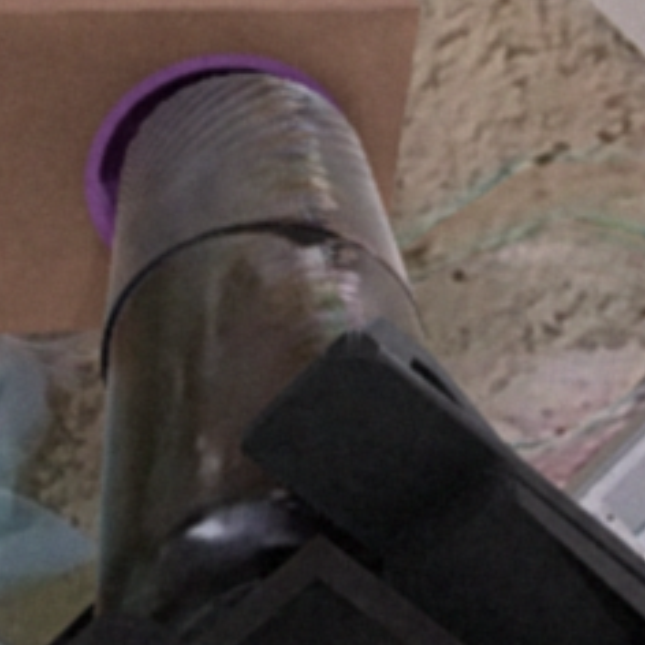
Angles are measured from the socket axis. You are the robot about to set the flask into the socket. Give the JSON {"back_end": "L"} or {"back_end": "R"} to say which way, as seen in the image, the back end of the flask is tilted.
{"back_end": "L"}

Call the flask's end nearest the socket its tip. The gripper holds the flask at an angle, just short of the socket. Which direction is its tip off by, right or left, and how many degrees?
Right, 5 degrees

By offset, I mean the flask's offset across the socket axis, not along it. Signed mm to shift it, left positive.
6.0 mm

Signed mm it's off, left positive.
-6.0 mm

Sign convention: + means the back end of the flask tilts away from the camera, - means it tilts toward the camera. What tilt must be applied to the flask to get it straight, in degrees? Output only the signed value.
+6
